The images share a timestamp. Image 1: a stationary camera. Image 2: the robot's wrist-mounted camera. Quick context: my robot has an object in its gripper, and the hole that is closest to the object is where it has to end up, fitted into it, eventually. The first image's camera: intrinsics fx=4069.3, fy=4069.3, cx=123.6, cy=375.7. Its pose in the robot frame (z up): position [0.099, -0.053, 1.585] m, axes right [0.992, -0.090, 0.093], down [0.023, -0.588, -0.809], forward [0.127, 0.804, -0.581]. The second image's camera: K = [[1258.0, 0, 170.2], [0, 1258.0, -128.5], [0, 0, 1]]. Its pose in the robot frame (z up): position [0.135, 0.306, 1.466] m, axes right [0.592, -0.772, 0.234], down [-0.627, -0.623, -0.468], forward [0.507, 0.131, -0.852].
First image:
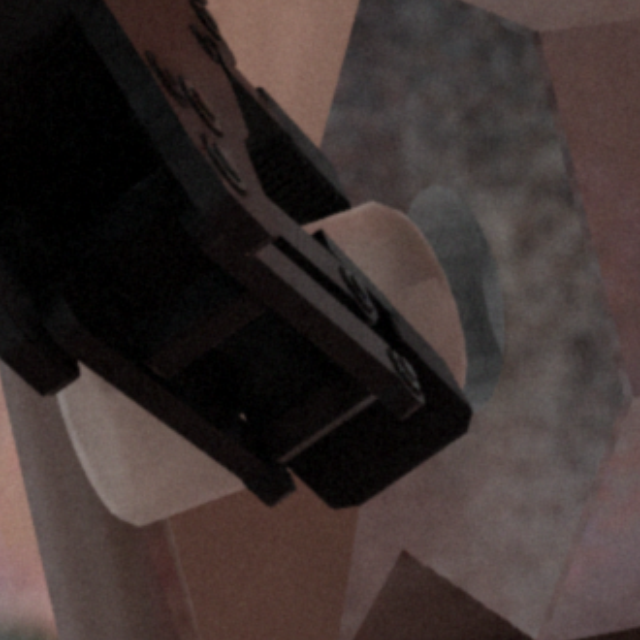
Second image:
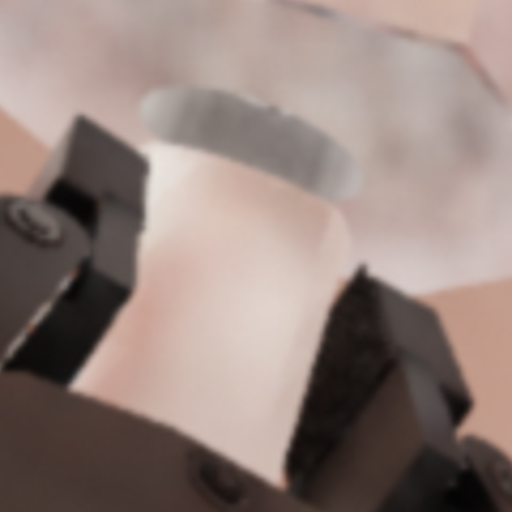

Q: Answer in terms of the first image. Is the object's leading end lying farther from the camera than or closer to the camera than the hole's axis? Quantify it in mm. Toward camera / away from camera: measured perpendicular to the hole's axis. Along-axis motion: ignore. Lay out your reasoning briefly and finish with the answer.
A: The first image: leading end at (418, 304), hole at (450, 300)
The second image: leading end at (242, 182), hole at (249, 147)
Let g be the gap along the axis, d the offset away from the first image's camera, and s the offset downward in the first image
s ≈ -0.1 mm
In the first image it looks 3.4 mm out along the axis: 0.9 g + 0.43 d = 3.4
In the second image it looks 0.5 mm across the axis (right is positive): -0.88 d + 0.47 s = 0.5
Solving: g = 4.1 mm, d = -0.6 mm
Answer: 0.6 mm closer

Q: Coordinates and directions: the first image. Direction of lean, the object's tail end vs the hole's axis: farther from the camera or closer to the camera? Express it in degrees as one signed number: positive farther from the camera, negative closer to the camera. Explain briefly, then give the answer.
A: If it were straight, the object would be seen about 65° from end-on
It's seen about 70° from end-on
Its tail end leans 70 - 65 = 5° farther from the camera, so its leading end points closer to the camera
Answer: 5
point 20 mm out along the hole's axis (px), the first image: (281, 327)
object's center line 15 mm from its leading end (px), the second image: (194, 327)
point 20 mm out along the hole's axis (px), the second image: (187, 331)
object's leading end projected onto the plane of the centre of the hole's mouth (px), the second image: (254, 147)
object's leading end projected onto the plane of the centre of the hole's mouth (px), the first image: (452, 298)
